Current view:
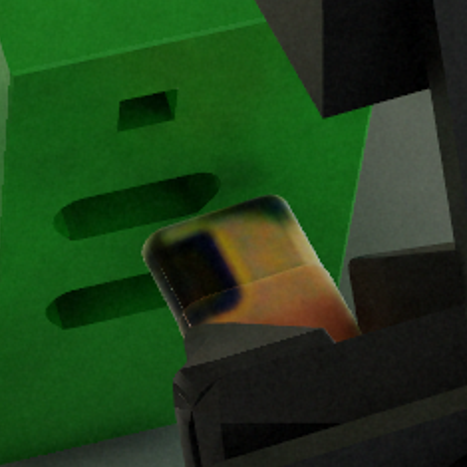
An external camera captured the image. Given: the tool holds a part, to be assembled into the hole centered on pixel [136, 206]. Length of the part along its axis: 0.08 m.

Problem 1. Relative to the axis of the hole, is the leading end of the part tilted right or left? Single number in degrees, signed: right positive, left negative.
-8
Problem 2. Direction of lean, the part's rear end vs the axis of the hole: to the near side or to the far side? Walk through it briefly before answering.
If it were straight, the part would be seen about 62° from end-on
It's seen about 54° from end-on
Its rear end leans 62 - 54 = 8° to the near side, so its leading end points to the far side
Answer: near side
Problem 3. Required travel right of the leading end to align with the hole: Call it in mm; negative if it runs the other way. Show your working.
Leading end at (212, 229), hole at (136, 206)
Gap along the axis ≈ 7.2 mm
Pushed straight in, it lands at (198, 186)
Its miss has a component of 64.5 px right
Scale that way ≈ 7.06 px/mm
Offset = 64.5 / 7.06 = 9.1 mm
Answer: -9.1
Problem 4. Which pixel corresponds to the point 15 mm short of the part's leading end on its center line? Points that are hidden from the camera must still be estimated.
(254, 305)
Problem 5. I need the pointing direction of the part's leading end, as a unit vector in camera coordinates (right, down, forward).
[-0.41, -0.70, 0.59]
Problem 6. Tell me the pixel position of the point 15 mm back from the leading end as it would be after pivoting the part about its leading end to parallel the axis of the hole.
(243, 319)
